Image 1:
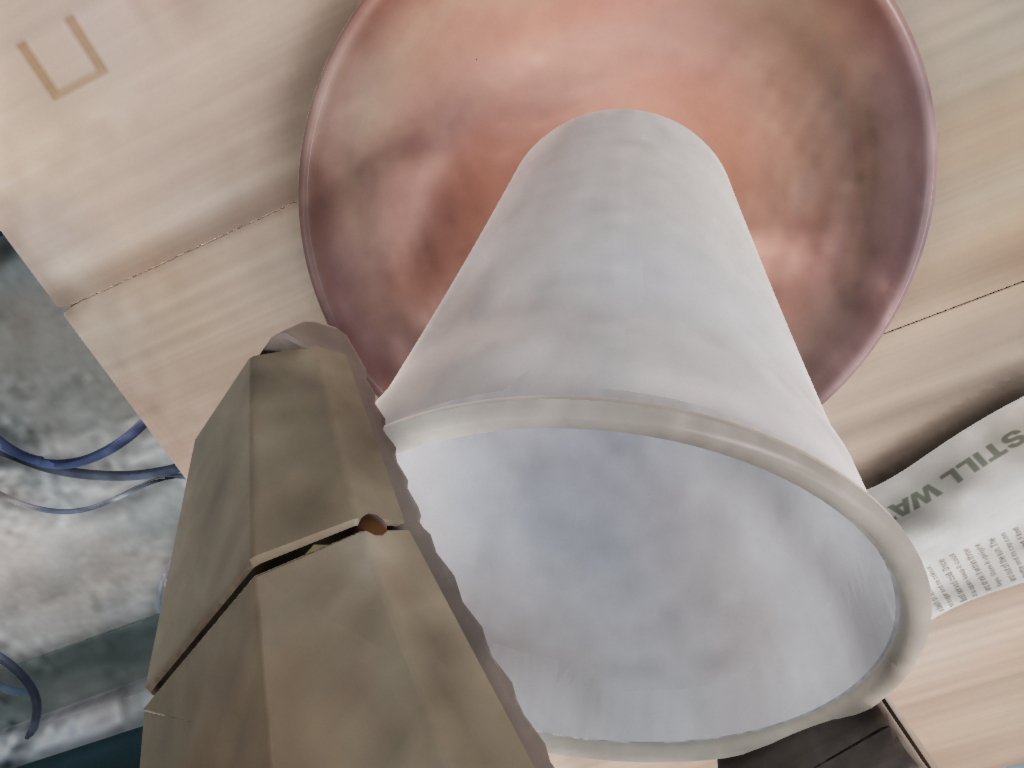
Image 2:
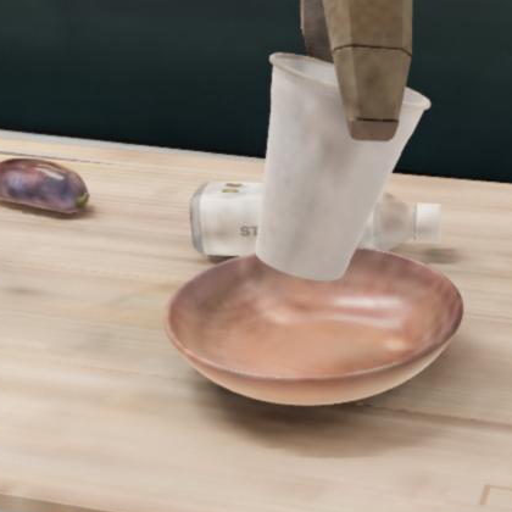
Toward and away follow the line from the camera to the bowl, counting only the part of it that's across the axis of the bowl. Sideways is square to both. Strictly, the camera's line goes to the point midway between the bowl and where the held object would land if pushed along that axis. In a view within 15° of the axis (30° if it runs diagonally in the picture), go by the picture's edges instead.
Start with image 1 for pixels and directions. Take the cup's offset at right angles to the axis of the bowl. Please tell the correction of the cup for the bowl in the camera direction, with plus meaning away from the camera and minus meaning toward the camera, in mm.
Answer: +18.5 mm

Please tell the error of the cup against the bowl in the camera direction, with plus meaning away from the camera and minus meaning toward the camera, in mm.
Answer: -18.5 mm

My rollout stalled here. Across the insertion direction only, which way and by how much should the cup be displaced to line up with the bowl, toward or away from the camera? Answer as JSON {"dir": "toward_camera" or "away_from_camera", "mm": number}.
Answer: {"dir": "away_from_camera", "mm": 18.5}

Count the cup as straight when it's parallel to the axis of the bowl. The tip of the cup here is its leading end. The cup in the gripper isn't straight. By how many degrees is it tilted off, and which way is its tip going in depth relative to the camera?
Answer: 12°, tip toward the camera

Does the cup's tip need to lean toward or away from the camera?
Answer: It needs to lean away from the camera.

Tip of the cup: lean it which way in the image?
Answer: Left

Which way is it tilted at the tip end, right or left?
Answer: right
